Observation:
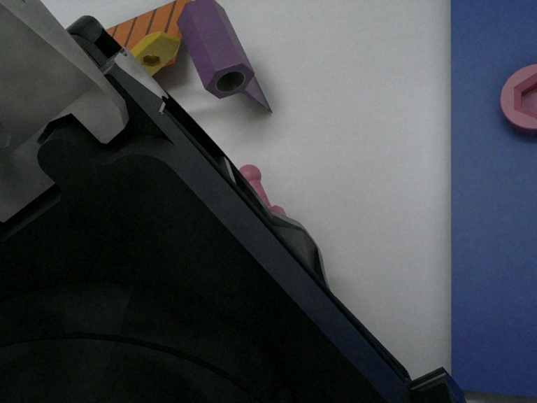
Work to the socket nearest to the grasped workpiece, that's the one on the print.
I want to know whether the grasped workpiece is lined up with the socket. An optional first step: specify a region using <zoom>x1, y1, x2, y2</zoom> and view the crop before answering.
<zoom>130, 50, 310, 230</zoom>
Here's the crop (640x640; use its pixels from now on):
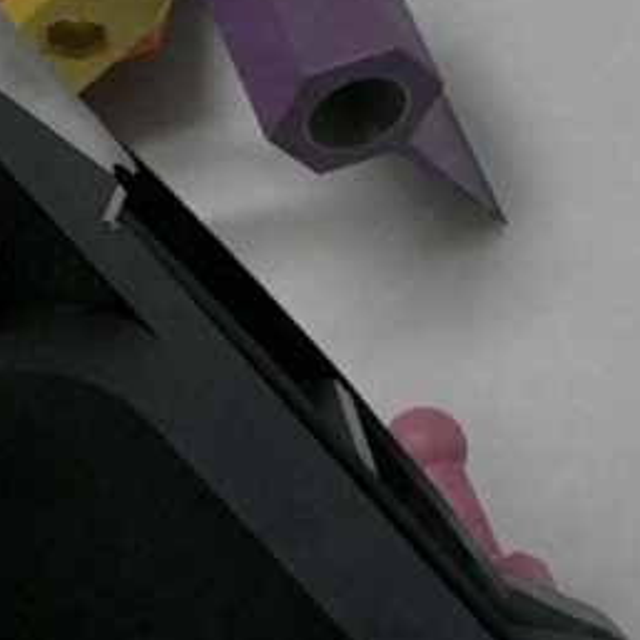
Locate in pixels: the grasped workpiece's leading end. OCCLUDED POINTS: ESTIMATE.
(408, 414)
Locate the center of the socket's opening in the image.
(357, 113)
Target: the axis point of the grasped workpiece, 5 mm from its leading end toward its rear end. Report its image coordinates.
(426, 454)
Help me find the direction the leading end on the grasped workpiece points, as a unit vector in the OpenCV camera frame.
[-0.37, -0.84, 0.39]
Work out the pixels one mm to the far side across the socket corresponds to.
5.6
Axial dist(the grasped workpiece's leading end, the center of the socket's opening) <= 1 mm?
No
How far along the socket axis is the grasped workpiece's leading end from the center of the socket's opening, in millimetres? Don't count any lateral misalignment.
33 mm
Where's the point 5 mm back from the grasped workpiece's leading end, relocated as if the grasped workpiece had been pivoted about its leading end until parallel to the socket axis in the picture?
(425, 454)
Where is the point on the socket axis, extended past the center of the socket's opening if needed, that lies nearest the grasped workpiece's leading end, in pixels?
(471, 363)
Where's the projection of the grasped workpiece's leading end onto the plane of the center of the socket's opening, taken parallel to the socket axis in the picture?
(300, 166)
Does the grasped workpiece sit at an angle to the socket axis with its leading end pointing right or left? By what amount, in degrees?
0°
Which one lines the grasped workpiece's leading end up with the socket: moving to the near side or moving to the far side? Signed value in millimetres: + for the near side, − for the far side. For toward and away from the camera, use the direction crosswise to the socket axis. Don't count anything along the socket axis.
5
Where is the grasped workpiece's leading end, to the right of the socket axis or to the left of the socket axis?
Left
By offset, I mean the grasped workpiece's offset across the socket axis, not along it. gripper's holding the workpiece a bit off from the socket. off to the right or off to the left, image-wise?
to the left
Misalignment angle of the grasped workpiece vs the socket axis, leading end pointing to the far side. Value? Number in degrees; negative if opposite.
-1
